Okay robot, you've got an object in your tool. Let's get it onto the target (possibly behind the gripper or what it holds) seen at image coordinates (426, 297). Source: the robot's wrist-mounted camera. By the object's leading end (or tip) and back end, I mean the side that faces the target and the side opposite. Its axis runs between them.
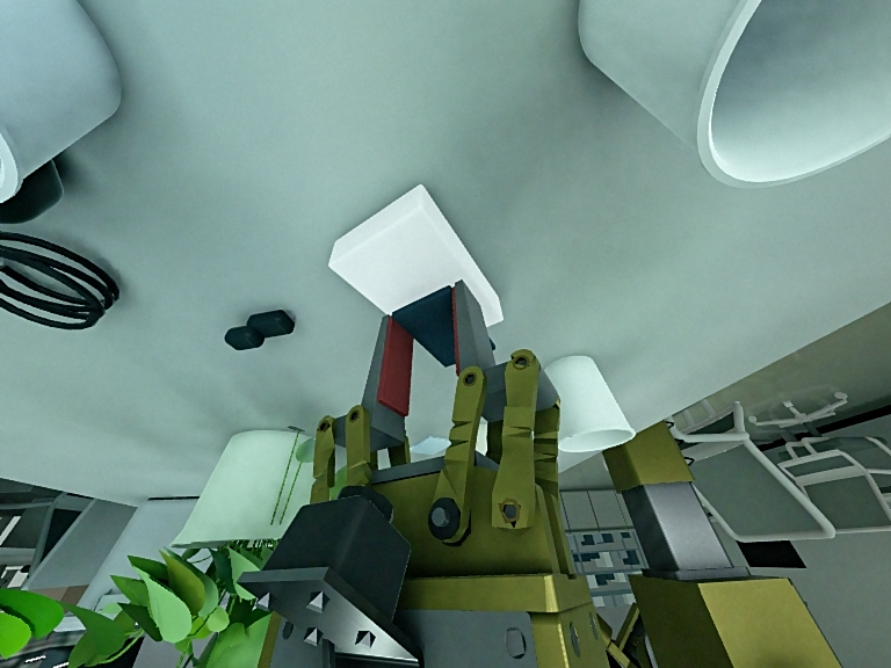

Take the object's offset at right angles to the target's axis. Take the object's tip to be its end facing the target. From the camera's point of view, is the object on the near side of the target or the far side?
The far side.
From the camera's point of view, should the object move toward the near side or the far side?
Toward the near side.
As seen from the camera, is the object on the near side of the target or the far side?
far
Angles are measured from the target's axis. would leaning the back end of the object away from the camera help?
yes
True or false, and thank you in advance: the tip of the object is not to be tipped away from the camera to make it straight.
True
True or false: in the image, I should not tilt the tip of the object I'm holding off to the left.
False
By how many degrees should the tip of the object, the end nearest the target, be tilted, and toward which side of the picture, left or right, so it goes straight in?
2° to the left
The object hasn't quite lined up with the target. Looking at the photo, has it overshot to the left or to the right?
It has overshot to the right.
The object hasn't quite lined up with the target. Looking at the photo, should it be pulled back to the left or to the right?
It should be pulled back to the left.
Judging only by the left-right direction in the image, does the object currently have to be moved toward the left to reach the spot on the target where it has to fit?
Yes
